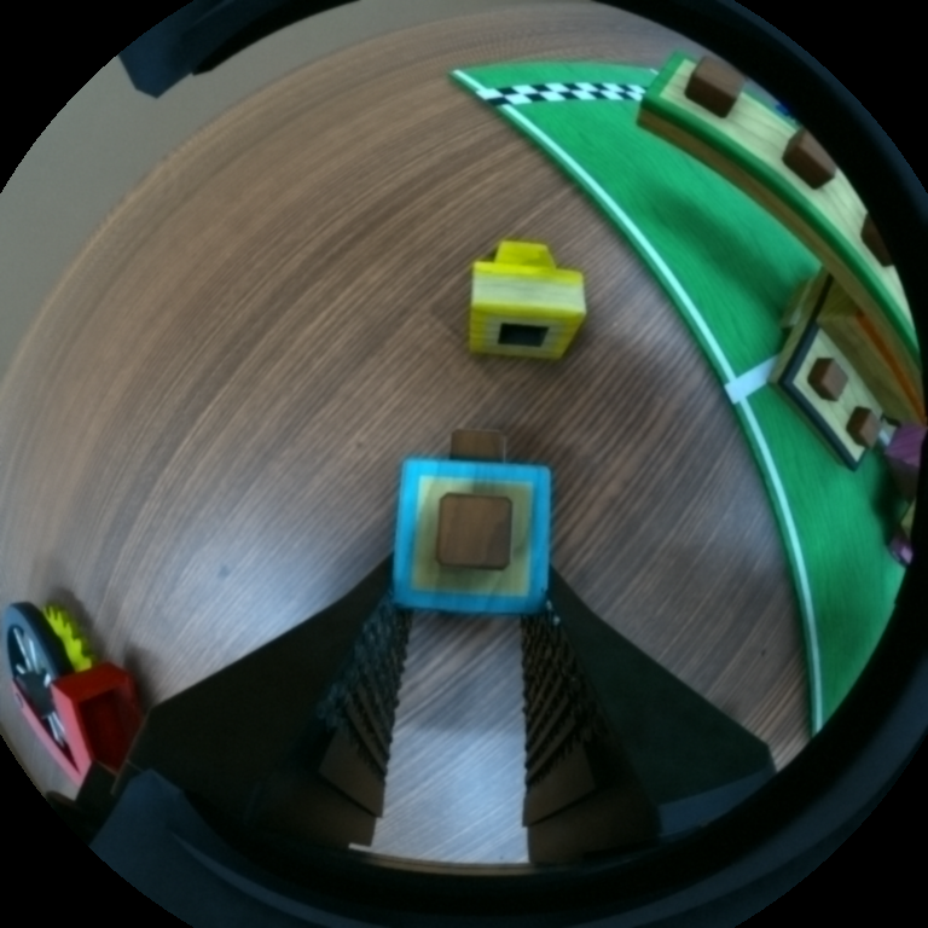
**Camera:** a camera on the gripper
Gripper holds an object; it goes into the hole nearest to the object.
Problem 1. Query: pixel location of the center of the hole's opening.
[522, 335]
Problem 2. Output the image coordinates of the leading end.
[477, 436]
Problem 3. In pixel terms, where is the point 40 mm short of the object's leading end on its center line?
[468, 594]
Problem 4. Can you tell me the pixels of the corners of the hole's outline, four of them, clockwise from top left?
[501, 322], [550, 327], [540, 347], [497, 344]
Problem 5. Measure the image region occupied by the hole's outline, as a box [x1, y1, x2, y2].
[497, 322, 550, 347]
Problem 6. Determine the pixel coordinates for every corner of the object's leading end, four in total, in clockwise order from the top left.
[450, 425], [506, 428], [501, 446], [452, 443]
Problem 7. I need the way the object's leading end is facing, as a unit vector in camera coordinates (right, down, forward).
[0.06, -0.96, 0.28]
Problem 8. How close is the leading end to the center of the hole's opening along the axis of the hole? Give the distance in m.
0.0334 m
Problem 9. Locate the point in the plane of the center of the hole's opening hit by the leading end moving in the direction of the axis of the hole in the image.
[482, 323]
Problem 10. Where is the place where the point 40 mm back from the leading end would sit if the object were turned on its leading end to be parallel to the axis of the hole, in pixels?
[469, 591]
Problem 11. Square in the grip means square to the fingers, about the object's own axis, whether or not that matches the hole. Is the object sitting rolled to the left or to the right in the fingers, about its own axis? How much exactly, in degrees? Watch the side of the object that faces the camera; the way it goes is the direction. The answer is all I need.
right, 1°
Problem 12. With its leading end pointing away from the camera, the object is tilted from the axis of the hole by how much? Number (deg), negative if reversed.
9
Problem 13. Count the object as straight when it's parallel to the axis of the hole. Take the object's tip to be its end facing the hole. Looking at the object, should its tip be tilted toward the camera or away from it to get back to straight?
toward
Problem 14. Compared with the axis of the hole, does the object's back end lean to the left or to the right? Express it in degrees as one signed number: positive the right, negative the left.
0
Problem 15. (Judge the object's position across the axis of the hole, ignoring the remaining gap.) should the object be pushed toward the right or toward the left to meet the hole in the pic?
toward the right
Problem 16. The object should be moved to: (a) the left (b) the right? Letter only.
b
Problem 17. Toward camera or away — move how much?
7.2 mm away from the camera.
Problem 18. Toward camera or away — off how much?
7.2 mm toward the camera.
